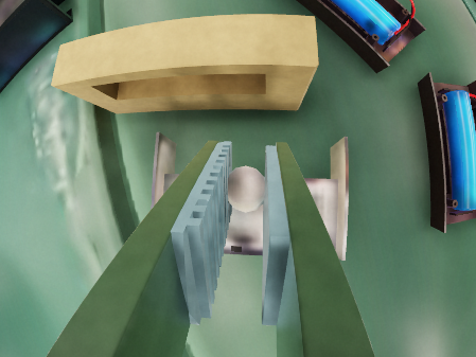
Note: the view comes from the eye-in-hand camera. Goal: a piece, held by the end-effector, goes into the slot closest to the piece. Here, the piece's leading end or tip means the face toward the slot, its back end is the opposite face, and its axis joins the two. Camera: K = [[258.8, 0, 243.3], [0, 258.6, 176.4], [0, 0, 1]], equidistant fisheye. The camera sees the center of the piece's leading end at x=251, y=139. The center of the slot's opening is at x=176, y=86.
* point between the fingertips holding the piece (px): x=246, y=178

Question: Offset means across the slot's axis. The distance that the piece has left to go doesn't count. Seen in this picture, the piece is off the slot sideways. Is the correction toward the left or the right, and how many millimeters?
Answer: Toward the left, 30.6 mm

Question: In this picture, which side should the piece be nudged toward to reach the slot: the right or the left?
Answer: It should be nudged toward the left.
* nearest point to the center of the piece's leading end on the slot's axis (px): x=172, y=137

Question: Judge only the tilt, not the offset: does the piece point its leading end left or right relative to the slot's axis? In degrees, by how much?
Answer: 1° right
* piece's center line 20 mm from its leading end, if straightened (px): x=250, y=191

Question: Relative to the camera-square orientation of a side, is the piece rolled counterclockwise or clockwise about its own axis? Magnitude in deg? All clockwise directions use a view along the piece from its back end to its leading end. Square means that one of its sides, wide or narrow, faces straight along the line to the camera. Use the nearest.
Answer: 3° counterclockwise
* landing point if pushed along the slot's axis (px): x=252, y=88
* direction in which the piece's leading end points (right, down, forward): [0.04, -0.99, 0.09]

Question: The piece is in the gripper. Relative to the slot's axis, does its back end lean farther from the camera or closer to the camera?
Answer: closer
